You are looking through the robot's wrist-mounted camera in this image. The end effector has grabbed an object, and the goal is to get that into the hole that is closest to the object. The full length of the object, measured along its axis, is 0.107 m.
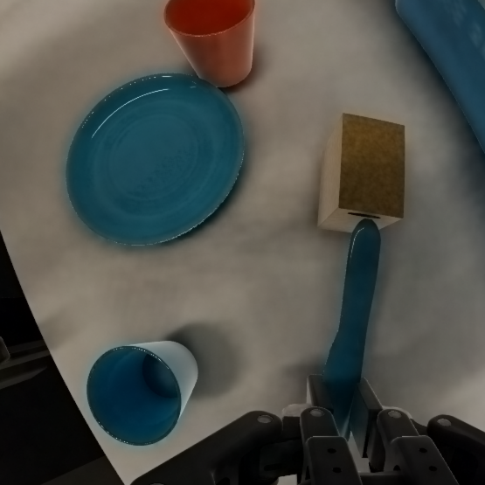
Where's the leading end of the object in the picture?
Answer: (368, 218)
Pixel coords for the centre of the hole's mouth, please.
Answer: (364, 215)
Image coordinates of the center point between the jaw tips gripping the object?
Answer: (335, 394)
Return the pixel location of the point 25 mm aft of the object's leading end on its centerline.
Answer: (360, 280)
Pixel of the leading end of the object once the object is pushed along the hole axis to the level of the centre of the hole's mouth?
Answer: (368, 216)
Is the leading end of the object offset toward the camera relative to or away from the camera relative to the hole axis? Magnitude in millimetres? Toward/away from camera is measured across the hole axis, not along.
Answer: 1 mm away
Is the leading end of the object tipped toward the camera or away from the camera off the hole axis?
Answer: Toward
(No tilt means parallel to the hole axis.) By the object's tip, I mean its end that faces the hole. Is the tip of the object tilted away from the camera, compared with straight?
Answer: No
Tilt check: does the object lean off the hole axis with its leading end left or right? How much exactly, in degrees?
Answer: 3° right
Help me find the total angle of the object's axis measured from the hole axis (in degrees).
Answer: 11
